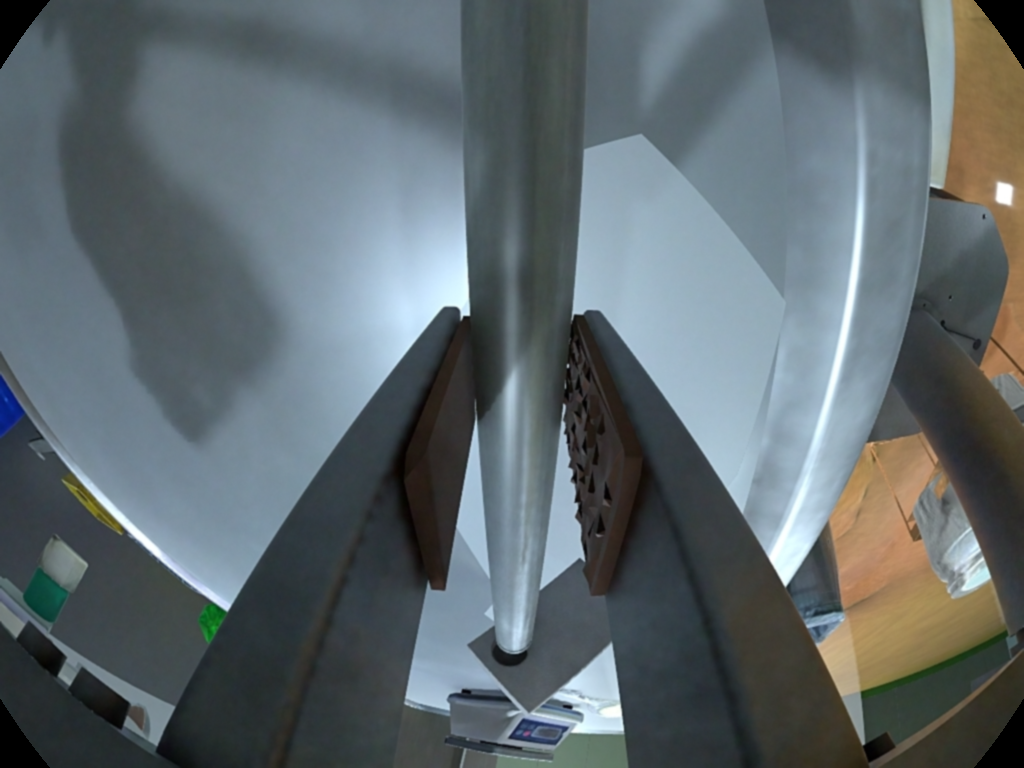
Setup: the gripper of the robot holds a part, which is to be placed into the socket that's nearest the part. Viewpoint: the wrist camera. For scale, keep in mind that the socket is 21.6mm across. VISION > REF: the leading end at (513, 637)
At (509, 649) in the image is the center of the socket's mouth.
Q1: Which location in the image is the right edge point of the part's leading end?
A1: (531, 637)
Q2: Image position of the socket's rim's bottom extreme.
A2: (509, 666)
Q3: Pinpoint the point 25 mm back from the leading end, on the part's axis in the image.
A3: (514, 623)
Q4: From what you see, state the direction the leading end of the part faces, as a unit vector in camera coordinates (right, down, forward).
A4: [0.00, 0.79, 0.61]
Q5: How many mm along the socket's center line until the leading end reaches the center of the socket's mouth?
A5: Hard to tell from nearly end-on: roughly 16 to 43 mm. A look from the side would settle it.
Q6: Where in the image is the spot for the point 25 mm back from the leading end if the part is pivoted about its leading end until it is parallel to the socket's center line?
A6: (514, 625)
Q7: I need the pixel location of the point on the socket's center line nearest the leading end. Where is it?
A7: (509, 641)
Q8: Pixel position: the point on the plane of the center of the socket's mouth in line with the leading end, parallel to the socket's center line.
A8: (513, 646)
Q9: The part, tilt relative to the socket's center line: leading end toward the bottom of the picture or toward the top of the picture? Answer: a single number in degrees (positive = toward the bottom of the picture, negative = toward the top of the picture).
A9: 2
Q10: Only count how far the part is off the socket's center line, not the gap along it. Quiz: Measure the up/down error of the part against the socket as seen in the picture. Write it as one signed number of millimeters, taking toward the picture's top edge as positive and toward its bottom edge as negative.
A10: +1.8 mm
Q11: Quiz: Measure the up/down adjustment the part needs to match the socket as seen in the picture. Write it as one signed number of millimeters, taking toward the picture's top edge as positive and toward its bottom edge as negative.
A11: -1.8 mm
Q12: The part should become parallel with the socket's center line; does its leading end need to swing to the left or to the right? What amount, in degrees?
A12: 0 degrees
